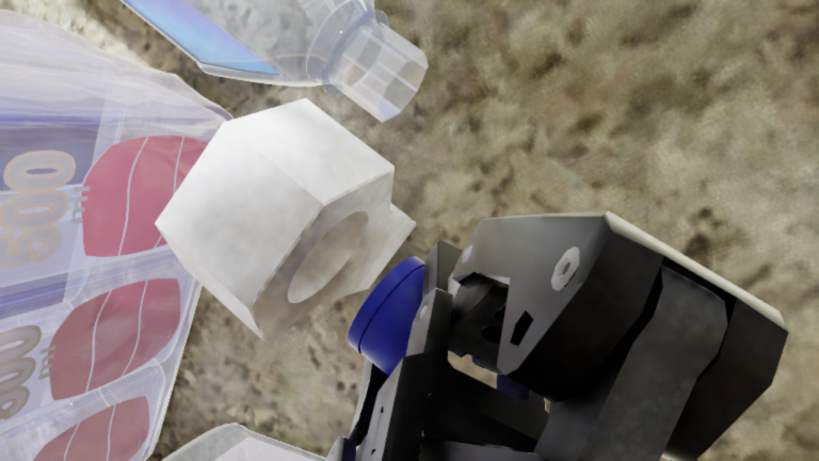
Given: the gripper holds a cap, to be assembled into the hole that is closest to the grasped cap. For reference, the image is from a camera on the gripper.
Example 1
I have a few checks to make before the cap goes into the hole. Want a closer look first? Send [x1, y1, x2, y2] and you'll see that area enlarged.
[260, 140, 470, 350]
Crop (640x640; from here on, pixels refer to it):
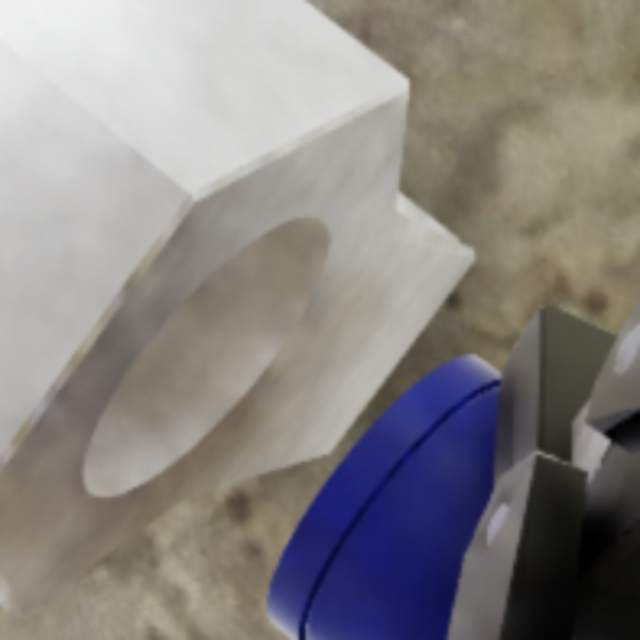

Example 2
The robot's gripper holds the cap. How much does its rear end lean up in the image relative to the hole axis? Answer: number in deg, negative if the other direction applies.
2

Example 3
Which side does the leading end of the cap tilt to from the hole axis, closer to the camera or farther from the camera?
farther

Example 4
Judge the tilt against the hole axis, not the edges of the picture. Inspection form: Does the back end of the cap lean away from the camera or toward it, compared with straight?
The back end leans 5° toward the camera.

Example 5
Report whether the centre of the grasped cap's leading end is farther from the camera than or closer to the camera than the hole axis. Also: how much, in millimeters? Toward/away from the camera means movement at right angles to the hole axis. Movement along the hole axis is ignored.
5 mm farther

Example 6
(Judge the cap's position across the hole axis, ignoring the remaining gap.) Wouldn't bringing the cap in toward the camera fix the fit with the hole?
Yes

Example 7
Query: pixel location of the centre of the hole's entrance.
(211, 358)

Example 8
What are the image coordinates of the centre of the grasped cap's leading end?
(380, 491)

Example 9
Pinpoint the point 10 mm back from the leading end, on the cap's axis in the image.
(461, 555)

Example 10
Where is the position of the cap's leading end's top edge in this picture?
(482, 360)

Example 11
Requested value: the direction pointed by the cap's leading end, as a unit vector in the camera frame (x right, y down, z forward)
[-0.77, -0.56, 0.30]

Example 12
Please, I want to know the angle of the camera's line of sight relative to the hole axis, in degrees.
73

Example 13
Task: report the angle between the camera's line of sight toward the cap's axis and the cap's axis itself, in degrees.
74

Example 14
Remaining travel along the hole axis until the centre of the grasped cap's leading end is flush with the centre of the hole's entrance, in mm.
20 mm

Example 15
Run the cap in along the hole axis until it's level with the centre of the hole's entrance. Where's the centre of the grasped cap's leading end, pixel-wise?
(227, 363)

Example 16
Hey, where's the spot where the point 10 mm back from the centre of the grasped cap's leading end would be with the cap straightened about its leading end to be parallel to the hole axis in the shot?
(460, 558)
